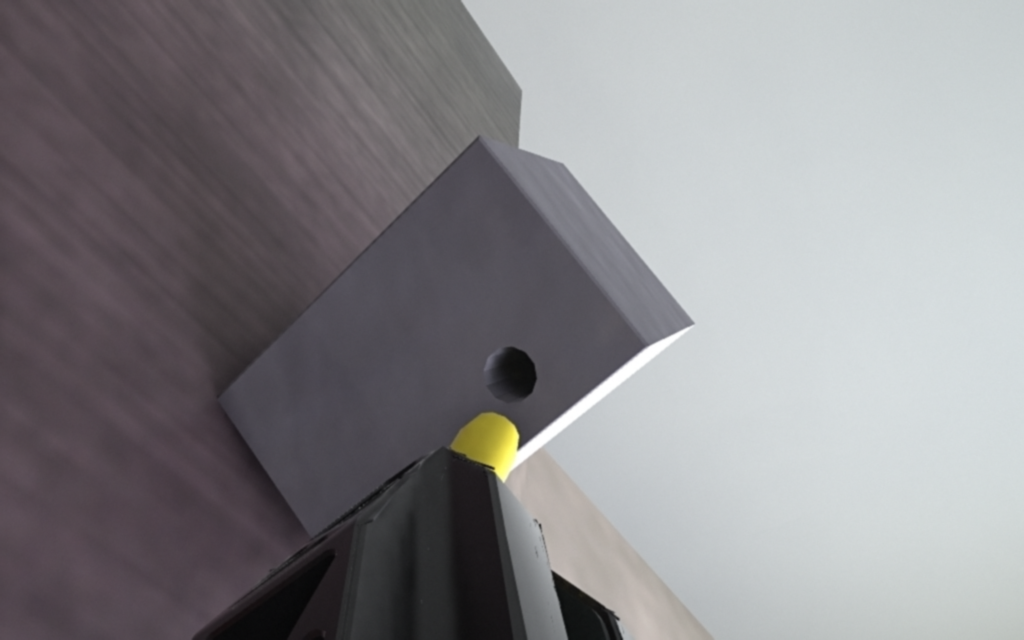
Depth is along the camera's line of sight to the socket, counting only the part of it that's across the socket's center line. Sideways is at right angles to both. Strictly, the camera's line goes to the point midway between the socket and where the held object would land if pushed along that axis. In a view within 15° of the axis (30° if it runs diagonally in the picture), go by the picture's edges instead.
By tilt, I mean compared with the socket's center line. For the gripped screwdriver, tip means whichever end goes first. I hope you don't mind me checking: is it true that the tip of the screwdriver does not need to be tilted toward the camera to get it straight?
Yes
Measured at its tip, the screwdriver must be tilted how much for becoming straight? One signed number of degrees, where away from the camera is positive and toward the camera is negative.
+16°
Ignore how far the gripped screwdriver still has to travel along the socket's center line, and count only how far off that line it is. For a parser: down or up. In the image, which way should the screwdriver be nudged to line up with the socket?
up
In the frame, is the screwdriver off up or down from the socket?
down
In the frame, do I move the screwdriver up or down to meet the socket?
up
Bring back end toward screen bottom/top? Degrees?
Toward screen top, 25°
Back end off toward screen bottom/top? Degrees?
Toward screen bottom, 25°
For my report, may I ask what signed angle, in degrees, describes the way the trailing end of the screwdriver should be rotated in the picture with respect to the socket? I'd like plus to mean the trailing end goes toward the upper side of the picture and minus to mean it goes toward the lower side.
+25°
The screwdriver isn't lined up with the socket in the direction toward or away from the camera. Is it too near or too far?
Too near
